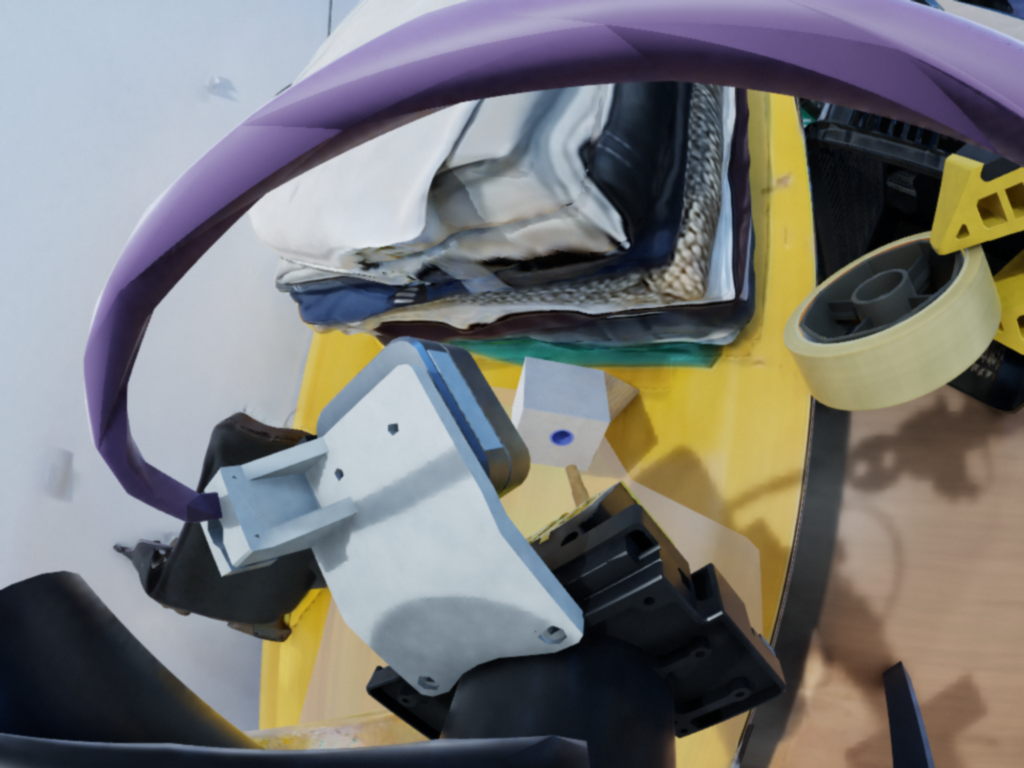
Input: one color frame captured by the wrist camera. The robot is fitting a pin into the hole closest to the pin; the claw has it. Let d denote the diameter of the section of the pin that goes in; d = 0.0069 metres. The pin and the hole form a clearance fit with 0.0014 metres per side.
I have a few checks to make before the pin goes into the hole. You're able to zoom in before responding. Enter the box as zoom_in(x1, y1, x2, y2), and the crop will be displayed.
zoom_in(500, 400, 640, 540)
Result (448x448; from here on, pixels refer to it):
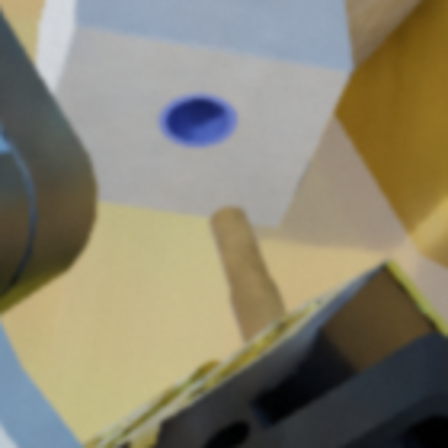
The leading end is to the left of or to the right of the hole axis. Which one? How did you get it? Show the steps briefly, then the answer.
Leading end at x=226, y=215, hole at x=198, y=121
Gap along the axis ≈ 20.8 mm
Pushed straight in, it lands at x=221, y=109
Its miss has a component of 24.0 px to the right
Scale that way ≈ 6.54 px/mm
Offset = 24.0 / 6.54 = 3.7 mm
=> Right
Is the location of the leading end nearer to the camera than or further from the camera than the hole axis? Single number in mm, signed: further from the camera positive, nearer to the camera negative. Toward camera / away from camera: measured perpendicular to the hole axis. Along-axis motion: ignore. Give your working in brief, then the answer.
Leading end at x=226, y=215, hole at x=198, y=121
Gap along the axis ≈ 20.8 mm
Pushed straight in, it lands at x=221, y=109
Its miss has a component of 10.4 px nearer to the camera
Scale that way ≈ 4.45 px/mm
Offset = 10.4 / 4.45 = 2.3 mm
=> -2.3
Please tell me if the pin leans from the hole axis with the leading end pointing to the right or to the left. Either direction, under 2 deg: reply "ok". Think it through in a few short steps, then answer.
Leading end at x=226, y=215
10 mm back along its center line: x=245, y=270
If it were straight, that would be at x=228, y=271
The difference has a component of 17.1 px to the right
At about 7.19 px/mm, that's 17.1 / 7.19 = 2.4 mm
Its tail end leans asin(2.4 / 10) = 14° that way, so its leading end points to the left
=> Left
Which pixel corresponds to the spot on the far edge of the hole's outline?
x=199, y=142
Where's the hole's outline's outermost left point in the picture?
x=166, y=122
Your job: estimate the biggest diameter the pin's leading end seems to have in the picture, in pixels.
39 px
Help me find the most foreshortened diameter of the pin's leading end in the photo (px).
23 px
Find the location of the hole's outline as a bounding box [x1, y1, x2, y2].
[166, 99, 229, 142]
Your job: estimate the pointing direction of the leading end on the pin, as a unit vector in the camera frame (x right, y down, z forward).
[-0.19, -0.66, 0.73]
